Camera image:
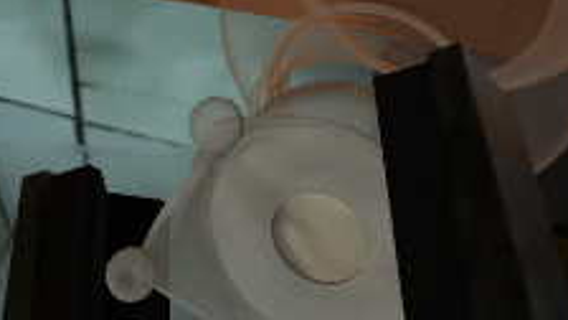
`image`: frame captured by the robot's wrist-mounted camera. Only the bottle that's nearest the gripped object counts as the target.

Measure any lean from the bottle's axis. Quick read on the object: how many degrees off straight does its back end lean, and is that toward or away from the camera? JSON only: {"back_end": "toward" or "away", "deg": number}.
{"back_end": "toward", "deg": 14}

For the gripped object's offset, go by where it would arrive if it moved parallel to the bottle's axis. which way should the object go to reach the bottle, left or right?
left

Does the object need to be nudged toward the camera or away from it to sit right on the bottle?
Toward it
